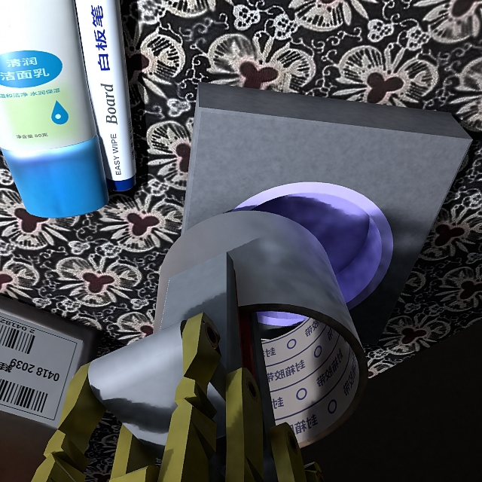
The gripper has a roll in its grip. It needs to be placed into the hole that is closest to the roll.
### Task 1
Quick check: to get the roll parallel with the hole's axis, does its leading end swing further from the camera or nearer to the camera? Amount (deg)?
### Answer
Nearer, 5°

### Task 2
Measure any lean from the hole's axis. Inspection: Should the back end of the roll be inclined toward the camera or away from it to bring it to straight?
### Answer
The back end should be inclined 5° away from the camera.

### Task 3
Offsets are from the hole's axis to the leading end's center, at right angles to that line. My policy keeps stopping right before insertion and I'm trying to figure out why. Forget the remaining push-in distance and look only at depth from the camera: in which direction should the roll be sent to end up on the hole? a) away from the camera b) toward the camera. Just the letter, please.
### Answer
a

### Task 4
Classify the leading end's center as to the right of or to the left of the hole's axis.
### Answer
Left

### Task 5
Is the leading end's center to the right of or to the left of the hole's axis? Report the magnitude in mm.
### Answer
Left, 26.5 mm
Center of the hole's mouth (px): (299, 262)
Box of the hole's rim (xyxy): [216, 192, 381, 319]
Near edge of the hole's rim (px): (290, 194)
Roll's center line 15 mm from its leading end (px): (248, 306)
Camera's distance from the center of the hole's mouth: 25.9 cm
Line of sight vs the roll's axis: 38°
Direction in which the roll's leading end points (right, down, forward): [-0.06, -0.54, 0.84]
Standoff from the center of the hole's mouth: 15.3 mm
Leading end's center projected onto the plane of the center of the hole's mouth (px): (243, 263)
